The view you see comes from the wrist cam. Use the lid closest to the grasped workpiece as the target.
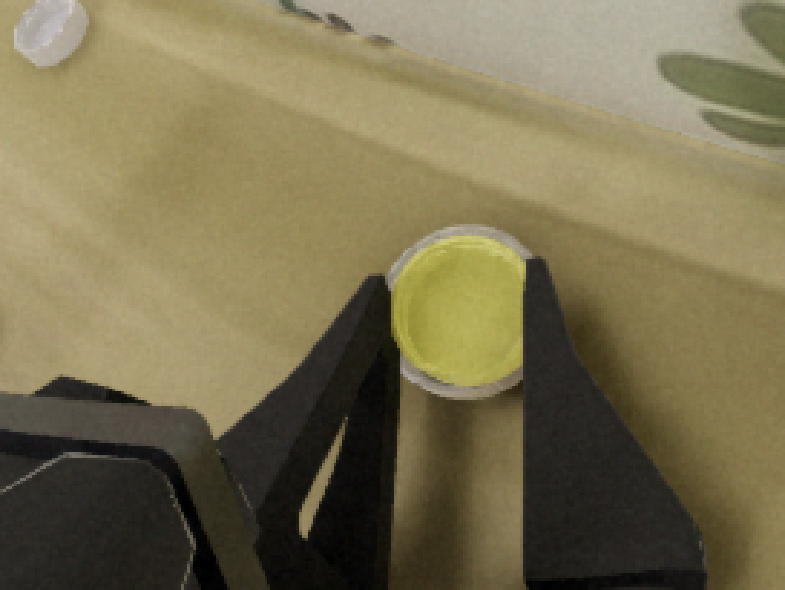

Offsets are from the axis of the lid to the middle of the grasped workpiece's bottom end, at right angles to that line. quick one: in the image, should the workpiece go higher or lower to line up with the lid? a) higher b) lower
a

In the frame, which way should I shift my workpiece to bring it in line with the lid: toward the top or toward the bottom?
top

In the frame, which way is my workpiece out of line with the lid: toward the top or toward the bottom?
bottom

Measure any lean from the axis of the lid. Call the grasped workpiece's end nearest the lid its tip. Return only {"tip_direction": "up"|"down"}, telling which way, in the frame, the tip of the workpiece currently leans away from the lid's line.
{"tip_direction": "up"}

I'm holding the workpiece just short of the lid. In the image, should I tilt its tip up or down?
Down

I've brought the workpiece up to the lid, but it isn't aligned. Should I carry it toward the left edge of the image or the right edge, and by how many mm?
The left edge, 5.9 mm
